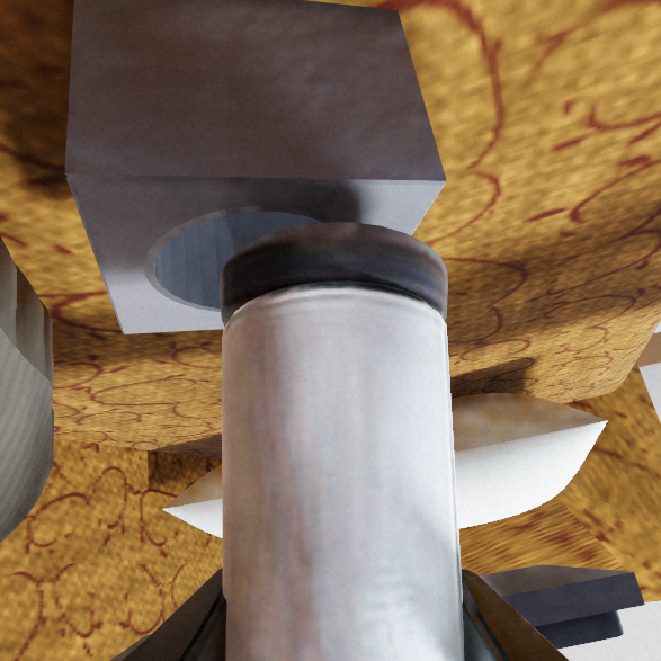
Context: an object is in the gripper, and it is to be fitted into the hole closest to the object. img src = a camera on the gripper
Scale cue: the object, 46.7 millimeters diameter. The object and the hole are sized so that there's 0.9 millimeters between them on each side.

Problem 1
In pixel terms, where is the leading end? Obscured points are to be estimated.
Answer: [333, 291]
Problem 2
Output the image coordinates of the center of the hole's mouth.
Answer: [255, 268]
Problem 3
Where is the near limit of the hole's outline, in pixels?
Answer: [240, 212]
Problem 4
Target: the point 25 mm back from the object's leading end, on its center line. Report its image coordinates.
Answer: [337, 407]
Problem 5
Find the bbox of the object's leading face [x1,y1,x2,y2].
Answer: [219, 221, 447, 339]
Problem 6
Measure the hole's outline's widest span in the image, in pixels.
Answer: 197
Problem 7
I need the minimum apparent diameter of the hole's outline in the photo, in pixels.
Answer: 97
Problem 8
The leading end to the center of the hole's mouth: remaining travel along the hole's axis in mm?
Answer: 17.8 mm
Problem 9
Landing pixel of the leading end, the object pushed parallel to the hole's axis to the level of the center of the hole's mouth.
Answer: [321, 220]
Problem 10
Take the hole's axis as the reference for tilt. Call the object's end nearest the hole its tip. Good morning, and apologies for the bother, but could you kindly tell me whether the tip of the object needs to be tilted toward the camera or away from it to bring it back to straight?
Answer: Toward
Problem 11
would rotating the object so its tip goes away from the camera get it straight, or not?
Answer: no
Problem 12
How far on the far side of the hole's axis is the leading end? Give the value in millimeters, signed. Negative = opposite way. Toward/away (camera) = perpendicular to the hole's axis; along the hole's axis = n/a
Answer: -18.0
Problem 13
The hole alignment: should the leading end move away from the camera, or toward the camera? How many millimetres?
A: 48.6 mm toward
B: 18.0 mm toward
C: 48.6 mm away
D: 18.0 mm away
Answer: D
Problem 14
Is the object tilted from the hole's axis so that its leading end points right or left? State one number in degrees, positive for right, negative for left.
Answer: 7.0
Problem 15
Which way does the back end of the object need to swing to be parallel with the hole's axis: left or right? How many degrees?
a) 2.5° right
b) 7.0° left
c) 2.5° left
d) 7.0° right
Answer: d
